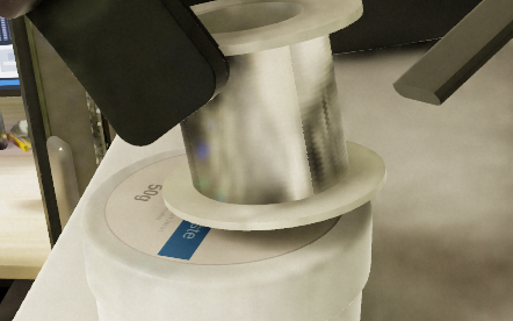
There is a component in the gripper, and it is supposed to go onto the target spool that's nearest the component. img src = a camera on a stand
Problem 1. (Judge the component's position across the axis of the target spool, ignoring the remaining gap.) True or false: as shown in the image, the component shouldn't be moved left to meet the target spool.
False
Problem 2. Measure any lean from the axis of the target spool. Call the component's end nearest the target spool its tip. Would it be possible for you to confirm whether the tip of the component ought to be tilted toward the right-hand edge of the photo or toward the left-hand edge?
It ought to be tilted toward the left-hand edge.
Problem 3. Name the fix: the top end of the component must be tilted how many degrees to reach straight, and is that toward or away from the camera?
5 degrees toward the camera
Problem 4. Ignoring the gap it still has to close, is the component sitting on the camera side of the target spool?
Yes
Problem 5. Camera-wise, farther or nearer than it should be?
Nearer
